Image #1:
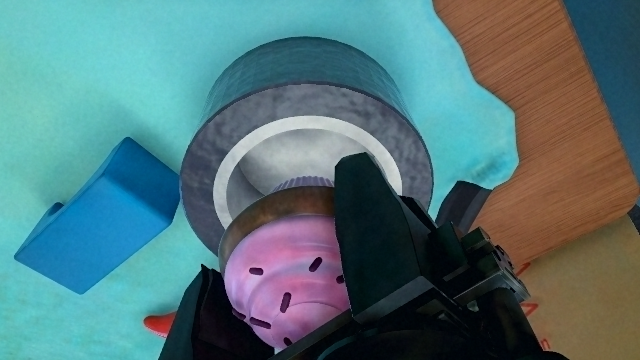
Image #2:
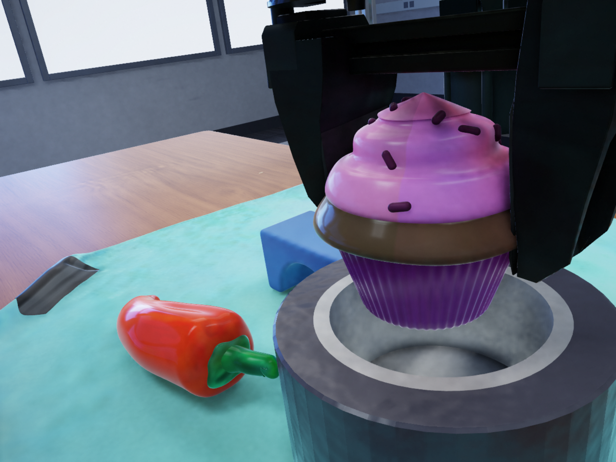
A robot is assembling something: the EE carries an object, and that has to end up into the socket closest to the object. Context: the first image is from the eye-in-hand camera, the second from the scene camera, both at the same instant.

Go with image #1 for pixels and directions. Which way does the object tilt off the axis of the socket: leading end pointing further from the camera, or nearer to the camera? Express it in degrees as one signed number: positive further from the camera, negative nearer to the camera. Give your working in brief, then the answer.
If it were straight, the object would be seen about 40° from end-on
It's seen about 38° from end-on
Its tail end leans 40 - 38 = 2° nearer to the camera, so its leading end points further from the camera
Answer: 2
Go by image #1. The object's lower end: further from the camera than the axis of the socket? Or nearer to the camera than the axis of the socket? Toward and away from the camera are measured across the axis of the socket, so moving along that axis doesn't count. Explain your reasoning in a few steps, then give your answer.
Image #1: leading end at (309, 212), socket at (308, 200)
Image #2: leading end at (424, 299), socket at (435, 308)
Let g be the gap along the axis, d the offset away from image #1's camera, and s the offset to the right in image #1
s ≈ 0.2 mm
In image #1 it looks 4.0 mm out along the axis: 0.62 g + 0.79 d = 4.0
In image #2 it looks 2.0 mm out along the axis: 0.85 g - 0.12 d - 0.51 s = 2.0
Solving: g = 2.9 mm, d = 2.8 mm
Answer: further
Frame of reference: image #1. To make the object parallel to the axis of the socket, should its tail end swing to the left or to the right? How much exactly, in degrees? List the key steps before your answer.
Leading end at (309, 212)
30 mm back along its center line: (310, 280)
If it were straight, that would be at (312, 282)
The difference has a component of 1.6 px to the left
At about 3.67 px/mm, that's 1.6 / 3.67 = 0.4 mm
Its tail end leans asin(0.4 / 30) = 1° that way, so its leading end points to the right
Answer: right, 1°
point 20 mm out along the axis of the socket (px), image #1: (309, 242)
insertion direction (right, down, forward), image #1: [-0.05, -0.58, 0.82]
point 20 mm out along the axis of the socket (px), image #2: (433, 235)
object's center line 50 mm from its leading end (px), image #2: (422, 95)
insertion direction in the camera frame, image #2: [0.12, 0.92, 0.37]
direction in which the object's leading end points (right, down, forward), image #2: [0.09, 0.93, 0.36]
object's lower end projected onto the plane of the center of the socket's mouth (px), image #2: (424, 309)
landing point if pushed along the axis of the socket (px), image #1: (309, 207)
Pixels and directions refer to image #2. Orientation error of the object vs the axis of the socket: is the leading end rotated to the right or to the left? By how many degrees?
left, 1°
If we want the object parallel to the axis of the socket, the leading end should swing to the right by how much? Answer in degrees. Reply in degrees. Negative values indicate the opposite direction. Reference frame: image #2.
1
